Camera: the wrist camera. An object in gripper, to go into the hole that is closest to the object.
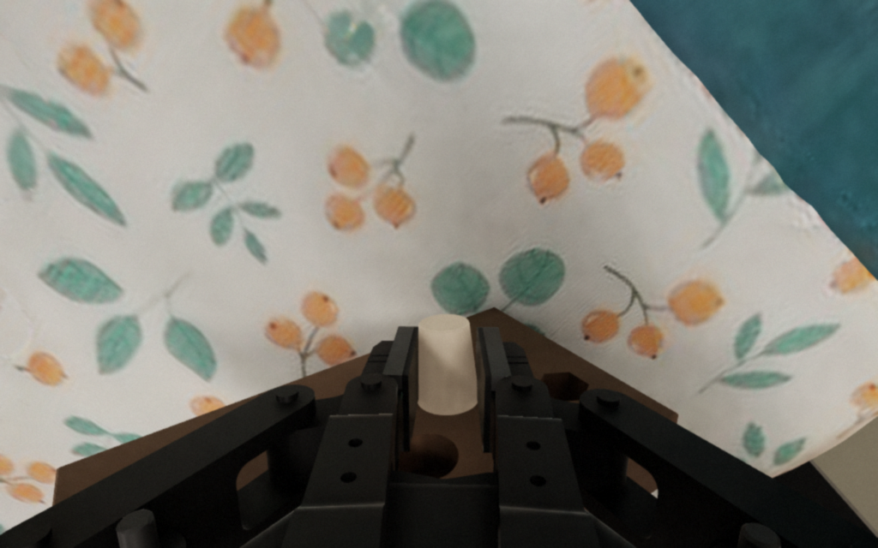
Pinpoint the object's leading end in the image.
(448, 399)
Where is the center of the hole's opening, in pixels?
(427, 455)
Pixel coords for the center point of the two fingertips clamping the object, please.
(448, 363)
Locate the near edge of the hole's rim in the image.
(428, 480)
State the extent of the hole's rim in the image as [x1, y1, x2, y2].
[395, 433, 458, 480]
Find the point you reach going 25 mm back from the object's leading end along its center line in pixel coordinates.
(444, 327)
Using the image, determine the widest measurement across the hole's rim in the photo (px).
63 px
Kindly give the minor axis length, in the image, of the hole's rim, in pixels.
47 px
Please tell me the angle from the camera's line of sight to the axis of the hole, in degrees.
46°
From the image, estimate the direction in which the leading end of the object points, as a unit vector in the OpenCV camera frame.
[0.05, 0.97, 0.26]
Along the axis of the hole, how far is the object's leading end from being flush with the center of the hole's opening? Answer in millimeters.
26.1 mm
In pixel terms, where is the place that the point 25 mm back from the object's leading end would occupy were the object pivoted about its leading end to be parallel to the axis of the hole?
(444, 332)
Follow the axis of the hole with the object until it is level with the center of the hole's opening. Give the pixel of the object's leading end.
(451, 460)
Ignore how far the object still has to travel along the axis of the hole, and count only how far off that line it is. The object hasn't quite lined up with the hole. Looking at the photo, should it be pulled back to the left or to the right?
It should be pulled back to the left.
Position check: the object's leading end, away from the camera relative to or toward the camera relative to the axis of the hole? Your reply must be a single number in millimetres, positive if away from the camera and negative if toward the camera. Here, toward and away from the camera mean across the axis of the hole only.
-2.9
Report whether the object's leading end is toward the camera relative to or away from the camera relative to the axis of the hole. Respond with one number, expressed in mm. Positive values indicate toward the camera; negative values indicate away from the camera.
2.9
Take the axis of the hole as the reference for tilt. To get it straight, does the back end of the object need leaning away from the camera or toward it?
Toward the camera
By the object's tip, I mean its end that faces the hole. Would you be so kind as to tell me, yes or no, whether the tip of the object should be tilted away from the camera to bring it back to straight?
Yes
